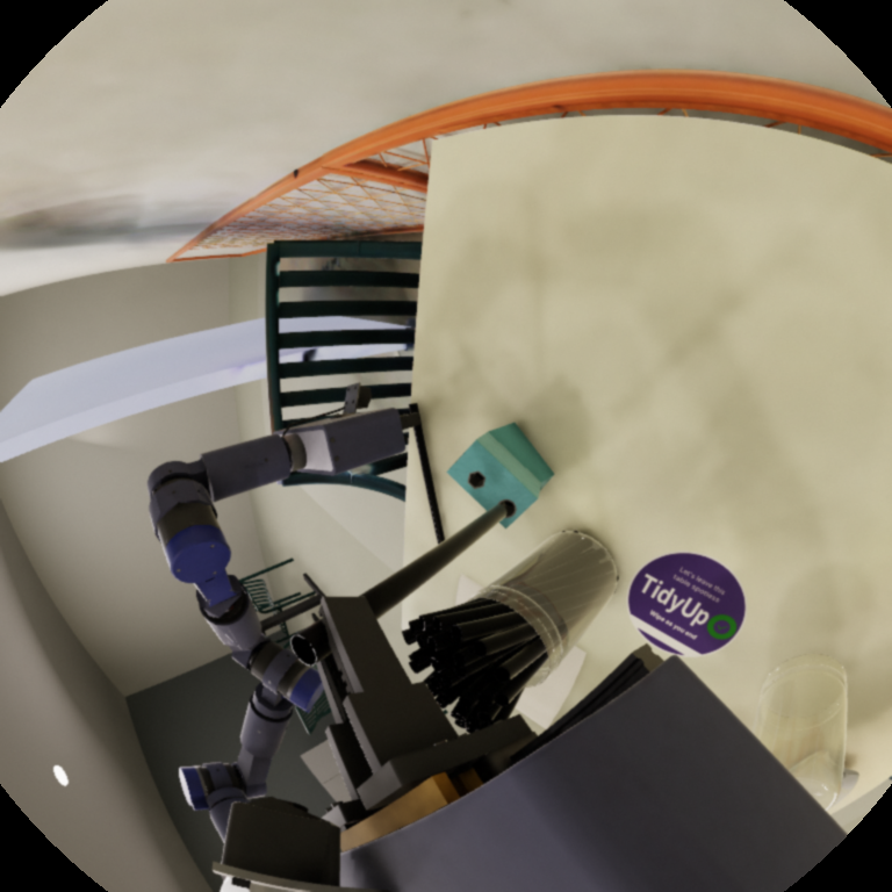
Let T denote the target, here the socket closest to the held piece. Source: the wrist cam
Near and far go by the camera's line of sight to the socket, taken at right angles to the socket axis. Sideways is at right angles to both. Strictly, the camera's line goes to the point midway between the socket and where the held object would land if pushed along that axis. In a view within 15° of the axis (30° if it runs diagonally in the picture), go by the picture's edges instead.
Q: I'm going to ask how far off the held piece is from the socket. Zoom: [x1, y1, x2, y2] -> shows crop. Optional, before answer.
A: [450, 450, 570, 570]
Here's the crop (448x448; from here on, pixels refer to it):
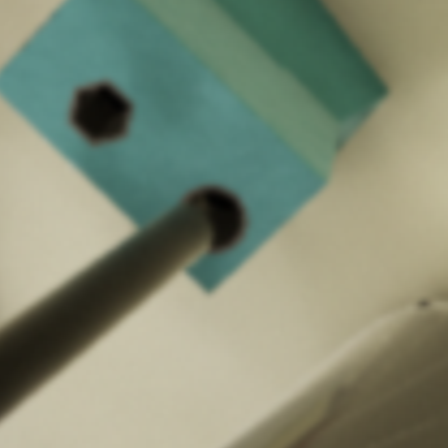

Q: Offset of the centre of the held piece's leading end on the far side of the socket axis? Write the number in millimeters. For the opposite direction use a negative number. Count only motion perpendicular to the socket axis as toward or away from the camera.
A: -6.4

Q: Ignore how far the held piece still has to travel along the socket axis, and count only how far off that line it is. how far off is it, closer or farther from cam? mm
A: closer, 6.4 mm

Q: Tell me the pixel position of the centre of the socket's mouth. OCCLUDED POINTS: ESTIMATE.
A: (211, 219)

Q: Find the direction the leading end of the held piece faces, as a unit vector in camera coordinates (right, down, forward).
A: [0.43, -0.08, 0.90]

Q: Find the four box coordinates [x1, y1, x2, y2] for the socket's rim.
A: [182, 190, 241, 248]

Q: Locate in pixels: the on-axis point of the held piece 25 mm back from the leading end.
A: (144, 263)

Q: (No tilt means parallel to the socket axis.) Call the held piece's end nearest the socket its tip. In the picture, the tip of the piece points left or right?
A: right

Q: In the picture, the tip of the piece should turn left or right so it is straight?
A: left

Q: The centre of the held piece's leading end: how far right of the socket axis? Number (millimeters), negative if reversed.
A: -4.0

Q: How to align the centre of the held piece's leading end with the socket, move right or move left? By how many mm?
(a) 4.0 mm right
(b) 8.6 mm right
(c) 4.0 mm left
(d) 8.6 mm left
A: a

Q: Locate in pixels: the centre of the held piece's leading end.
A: (185, 231)

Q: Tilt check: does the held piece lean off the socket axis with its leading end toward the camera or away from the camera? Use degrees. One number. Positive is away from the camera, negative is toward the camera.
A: 1

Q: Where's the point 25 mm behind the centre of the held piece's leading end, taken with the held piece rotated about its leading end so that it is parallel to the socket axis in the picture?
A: (164, 275)

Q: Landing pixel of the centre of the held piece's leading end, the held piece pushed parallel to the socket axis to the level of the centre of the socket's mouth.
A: (207, 187)

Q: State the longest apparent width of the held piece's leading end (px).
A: 57

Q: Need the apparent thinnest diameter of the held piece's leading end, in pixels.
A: 52
